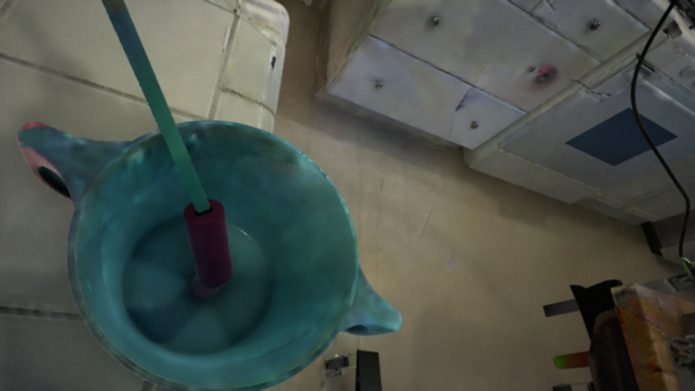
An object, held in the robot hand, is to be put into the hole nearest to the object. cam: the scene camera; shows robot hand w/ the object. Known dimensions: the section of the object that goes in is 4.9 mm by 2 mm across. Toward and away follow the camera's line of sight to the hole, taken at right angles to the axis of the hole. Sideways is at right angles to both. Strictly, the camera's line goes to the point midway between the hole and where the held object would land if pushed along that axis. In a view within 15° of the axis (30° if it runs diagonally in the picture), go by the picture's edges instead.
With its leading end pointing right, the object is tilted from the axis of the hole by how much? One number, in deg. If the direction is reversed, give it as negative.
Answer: 10

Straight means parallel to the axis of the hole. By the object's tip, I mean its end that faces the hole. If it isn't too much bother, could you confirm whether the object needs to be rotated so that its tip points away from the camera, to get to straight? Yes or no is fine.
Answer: Yes
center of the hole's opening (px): (203, 211)
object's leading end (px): (204, 210)
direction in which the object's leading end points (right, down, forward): [0.12, 0.80, 0.58]

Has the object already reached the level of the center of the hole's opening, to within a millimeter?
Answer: yes
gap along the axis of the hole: 0.6 mm
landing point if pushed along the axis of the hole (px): (204, 211)
